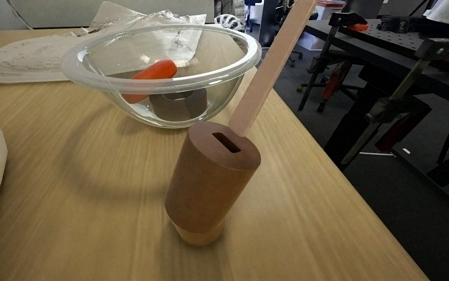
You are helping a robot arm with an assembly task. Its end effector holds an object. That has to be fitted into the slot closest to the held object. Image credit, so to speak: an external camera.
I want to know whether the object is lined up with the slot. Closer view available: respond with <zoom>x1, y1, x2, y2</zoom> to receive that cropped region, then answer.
<zoom>180, 40, 320, 180</zoom>
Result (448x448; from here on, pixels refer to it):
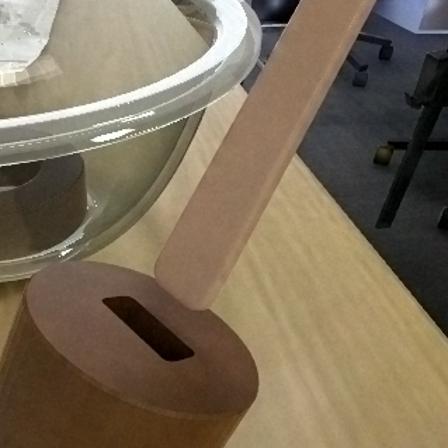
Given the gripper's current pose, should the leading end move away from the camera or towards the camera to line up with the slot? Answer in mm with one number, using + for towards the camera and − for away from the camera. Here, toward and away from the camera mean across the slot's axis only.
4.1
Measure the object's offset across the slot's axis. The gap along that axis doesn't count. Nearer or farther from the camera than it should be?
farther
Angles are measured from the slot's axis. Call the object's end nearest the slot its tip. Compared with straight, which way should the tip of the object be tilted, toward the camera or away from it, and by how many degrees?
Away from the camera, 2.8°
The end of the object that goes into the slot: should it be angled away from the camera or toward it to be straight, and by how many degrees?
Away from the camera, 2.8°
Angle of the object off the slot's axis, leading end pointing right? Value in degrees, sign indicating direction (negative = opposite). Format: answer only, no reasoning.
-1.7
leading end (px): (176,296)
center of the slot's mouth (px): (147,326)
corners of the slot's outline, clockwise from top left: (98,298), (130,295), (198,355), (168,363)
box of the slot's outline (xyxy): [98, 295, 198, 363]
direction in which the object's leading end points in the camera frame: [-0.42, 0.81, 0.41]
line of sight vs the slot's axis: 62.6 deg
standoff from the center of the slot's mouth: 4.8 mm
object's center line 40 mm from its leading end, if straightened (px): (312,27)
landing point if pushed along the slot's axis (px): (163,321)
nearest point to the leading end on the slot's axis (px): (160,300)
